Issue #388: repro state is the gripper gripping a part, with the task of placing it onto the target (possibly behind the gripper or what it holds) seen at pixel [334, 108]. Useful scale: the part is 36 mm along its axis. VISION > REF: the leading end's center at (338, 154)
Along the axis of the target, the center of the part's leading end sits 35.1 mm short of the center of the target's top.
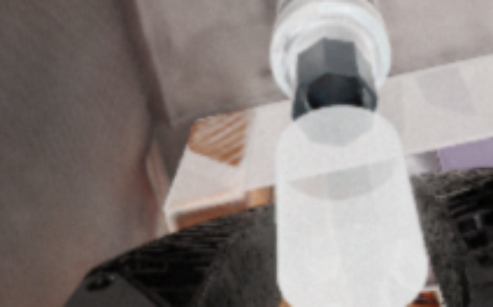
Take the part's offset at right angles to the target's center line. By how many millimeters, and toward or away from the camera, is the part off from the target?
4.5 mm toward the camera.
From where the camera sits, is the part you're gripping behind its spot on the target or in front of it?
In front
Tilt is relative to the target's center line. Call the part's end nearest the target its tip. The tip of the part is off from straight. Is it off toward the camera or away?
toward
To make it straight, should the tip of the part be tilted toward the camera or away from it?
The tip should be tilted 15° away from the camera.
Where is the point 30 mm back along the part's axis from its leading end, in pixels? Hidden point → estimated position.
(350, 255)
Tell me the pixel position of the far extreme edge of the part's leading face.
(341, 200)
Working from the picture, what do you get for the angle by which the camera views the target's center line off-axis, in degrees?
26°
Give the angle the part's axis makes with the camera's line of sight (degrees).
44°
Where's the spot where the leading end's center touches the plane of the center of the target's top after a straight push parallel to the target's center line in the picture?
(333, 93)
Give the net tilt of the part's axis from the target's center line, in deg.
15°
